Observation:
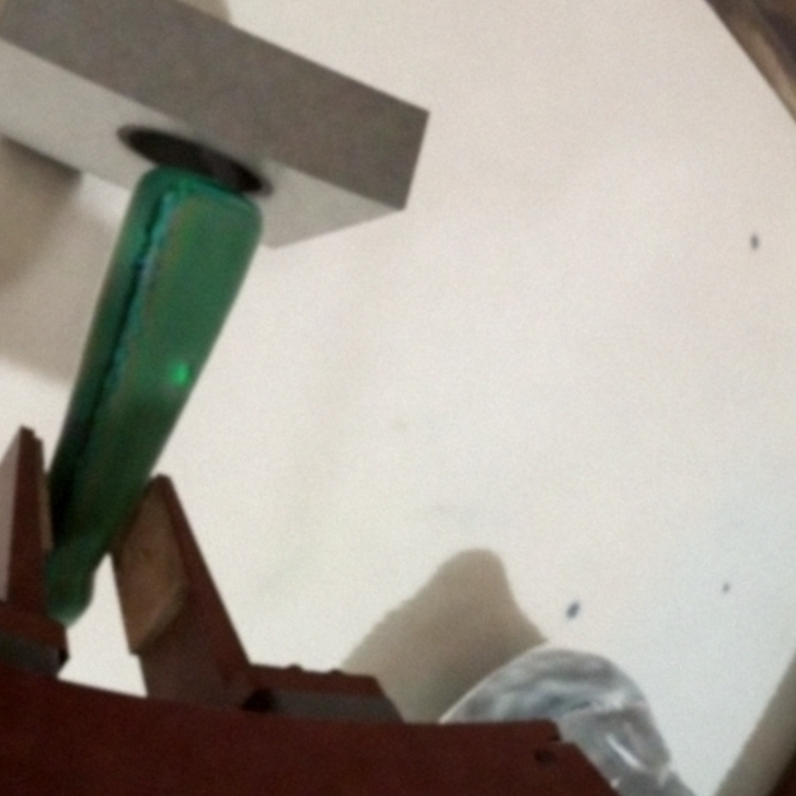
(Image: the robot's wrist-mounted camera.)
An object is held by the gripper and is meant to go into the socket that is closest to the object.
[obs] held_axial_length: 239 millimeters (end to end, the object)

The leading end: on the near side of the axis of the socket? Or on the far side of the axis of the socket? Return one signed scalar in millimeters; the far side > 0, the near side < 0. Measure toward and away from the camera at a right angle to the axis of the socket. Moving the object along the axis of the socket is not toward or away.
-8
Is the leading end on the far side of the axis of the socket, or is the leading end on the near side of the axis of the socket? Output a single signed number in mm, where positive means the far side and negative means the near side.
-8
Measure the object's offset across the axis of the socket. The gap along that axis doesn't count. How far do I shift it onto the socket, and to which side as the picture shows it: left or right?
5 mm to the left
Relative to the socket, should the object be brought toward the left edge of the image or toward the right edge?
It should be brought toward the left edge.
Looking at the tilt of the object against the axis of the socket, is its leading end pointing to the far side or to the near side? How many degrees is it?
Near side, 0.5°
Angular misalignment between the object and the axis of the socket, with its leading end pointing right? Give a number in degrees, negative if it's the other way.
-0.2
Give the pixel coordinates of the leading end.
(206, 188)
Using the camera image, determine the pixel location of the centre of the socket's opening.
(194, 163)
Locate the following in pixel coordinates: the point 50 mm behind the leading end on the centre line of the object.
(130, 392)
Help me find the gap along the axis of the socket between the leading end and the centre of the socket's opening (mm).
7 mm
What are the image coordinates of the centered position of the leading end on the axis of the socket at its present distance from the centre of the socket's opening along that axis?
(184, 189)
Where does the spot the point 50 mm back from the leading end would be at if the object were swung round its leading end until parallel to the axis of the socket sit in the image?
(129, 392)
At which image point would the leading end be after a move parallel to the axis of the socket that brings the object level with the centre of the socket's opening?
(216, 161)
